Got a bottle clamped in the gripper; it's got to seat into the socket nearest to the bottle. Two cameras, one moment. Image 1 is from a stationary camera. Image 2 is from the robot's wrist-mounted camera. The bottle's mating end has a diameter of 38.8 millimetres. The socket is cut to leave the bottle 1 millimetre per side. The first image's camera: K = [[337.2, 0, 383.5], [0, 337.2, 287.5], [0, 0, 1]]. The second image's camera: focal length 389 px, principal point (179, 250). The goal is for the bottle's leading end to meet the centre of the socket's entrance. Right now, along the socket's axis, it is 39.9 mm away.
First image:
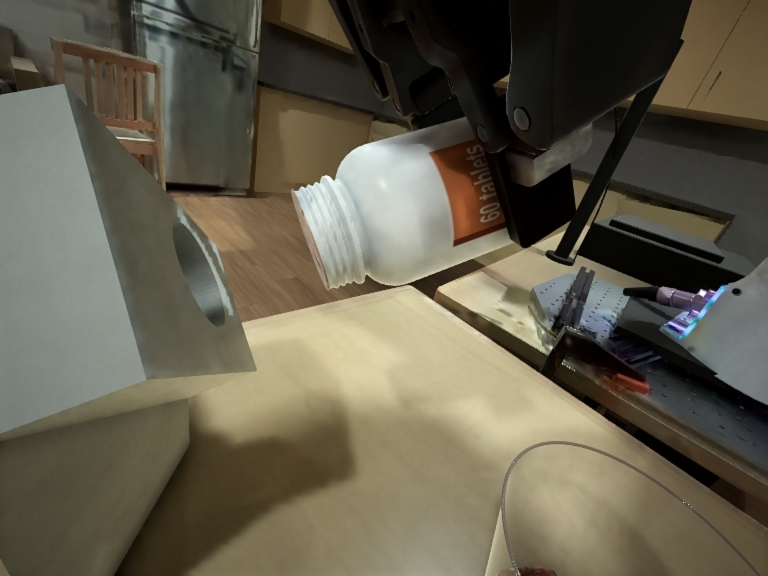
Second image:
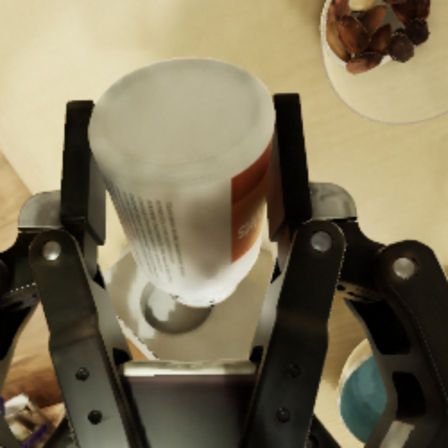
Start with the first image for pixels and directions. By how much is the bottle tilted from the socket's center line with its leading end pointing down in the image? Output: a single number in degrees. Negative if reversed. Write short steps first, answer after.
Leading end at (309, 241)
50 mm back along its center line: (436, 199)
If it were straight, that would be at (436, 202)
The difference has a component of 2.2 px up in the image
At about 2.7 px/mm, that's 2.2 / 2.7 = 0.8 mm
Its tail end leans asin(0.8 / 50) = 1° that way, so its leading end points down in the image
Answer: 1
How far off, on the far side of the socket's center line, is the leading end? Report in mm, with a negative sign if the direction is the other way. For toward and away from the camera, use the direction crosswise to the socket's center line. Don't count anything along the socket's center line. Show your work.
The first image: leading end at (309, 241), socket at (201, 275)
The second image: leading end at (200, 271), socket at (176, 299)
Let g be the gap along the axis, d the offset away from the first image's camera, and s the offset downward in the first image
s ≈ 0.0 mm
In the first image it looks 35.0 mm out along the axis: 0.98 g + 0.22 d = 35.0
In the second image it looks 13.4 mm across the axis (right is positive): -0.77 d + 0.63 s = 13.4
Solving: g = 39.6 mm, d = -17.4 mm
Answer: -17.4
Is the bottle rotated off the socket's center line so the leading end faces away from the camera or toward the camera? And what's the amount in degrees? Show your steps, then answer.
If it were straight, the bottle would be seen about 94° from end-on
It's seen about 93° from end-on
Its tail end leans 94 - 93 = 1° toward the camera, so its leading end points away from the camera
Answer: Away, 1 degree
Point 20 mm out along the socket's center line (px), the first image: (256, 258)
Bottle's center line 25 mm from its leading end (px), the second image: (195, 240)
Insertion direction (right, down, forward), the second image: [0.11, 0.56, 0.82]
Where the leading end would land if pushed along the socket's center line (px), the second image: (205, 310)
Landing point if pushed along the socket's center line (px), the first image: (188, 279)
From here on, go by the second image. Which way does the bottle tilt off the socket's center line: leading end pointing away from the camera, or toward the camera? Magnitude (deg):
Away, 1 degree
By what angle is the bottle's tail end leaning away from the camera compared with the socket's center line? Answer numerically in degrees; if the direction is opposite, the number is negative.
-1
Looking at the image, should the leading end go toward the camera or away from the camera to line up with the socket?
Away
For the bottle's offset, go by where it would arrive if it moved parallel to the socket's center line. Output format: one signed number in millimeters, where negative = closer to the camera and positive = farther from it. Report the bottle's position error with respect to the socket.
-10.0
